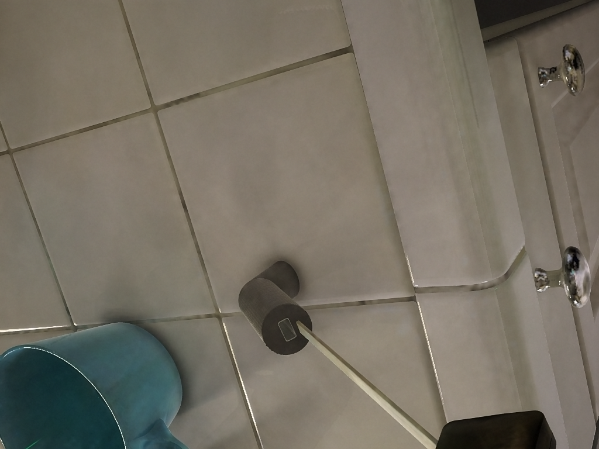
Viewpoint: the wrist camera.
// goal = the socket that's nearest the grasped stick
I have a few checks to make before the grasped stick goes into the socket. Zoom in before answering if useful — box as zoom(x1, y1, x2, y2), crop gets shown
zoom(240, 280, 340, 380)
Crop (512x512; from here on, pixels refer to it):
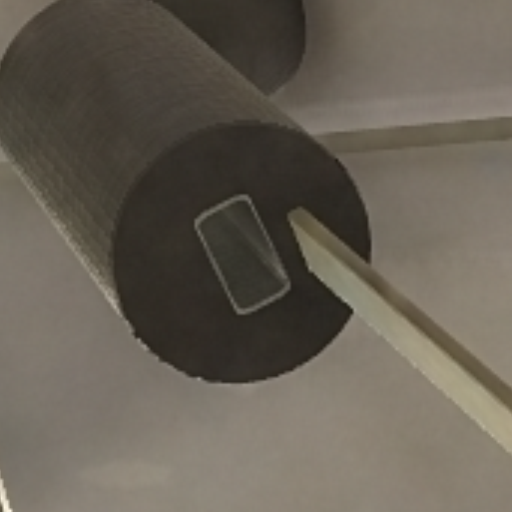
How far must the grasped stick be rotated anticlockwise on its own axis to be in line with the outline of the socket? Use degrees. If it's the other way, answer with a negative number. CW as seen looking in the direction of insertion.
3
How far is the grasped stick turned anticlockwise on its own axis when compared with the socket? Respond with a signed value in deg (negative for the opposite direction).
-3
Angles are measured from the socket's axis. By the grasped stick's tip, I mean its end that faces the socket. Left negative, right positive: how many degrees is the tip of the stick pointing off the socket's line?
-4°
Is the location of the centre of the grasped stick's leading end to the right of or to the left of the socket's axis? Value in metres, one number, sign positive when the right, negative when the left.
0.003
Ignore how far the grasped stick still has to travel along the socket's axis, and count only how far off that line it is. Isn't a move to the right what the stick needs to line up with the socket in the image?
No
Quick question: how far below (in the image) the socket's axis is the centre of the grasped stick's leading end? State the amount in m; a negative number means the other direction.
-0.003
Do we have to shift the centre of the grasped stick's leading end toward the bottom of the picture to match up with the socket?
Yes
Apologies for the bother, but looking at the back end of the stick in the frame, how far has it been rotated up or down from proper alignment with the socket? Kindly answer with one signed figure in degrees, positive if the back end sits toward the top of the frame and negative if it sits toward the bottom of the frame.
-2°
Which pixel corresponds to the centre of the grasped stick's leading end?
(306, 238)
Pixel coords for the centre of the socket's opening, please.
(242, 254)
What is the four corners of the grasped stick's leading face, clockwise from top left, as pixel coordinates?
(286, 213), (302, 205), (326, 264), (310, 272)
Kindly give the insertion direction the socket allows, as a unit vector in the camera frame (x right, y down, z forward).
[-0.23, -0.09, 0.97]
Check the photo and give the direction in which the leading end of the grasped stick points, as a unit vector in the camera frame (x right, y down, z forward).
[-0.29, -0.12, 0.95]
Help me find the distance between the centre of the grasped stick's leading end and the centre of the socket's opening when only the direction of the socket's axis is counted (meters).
0.007
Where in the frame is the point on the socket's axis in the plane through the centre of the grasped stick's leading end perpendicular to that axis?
(263, 277)
